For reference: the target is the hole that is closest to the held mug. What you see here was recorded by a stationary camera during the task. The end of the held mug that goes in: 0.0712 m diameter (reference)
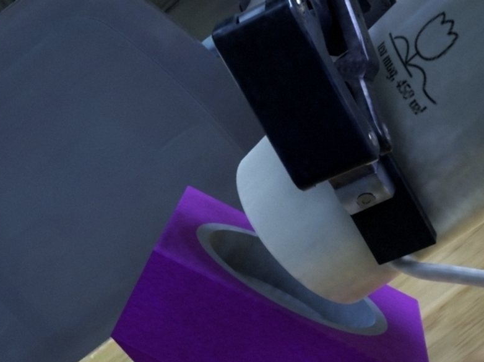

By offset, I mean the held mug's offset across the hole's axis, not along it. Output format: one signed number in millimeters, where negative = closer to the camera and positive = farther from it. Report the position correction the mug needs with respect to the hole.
20.0
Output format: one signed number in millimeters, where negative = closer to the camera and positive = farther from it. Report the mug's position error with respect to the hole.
-20.0
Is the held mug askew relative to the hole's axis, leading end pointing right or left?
Left
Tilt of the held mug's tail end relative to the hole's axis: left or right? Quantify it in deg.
21° right
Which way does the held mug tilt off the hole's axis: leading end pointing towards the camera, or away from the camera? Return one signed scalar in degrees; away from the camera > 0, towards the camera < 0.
13
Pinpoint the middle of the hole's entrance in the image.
x=292, y=277
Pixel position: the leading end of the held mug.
x=300, y=229
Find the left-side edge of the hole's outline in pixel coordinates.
x=210, y=233
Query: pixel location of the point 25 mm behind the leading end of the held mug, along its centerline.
x=349, y=190
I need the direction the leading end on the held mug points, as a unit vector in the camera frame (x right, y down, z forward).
[-0.66, 0.58, 0.48]
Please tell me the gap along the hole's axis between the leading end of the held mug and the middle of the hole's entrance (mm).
23.1
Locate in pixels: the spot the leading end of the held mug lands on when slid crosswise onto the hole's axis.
x=319, y=226
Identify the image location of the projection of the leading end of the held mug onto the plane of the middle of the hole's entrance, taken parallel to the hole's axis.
x=272, y=282
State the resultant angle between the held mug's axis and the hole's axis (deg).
24
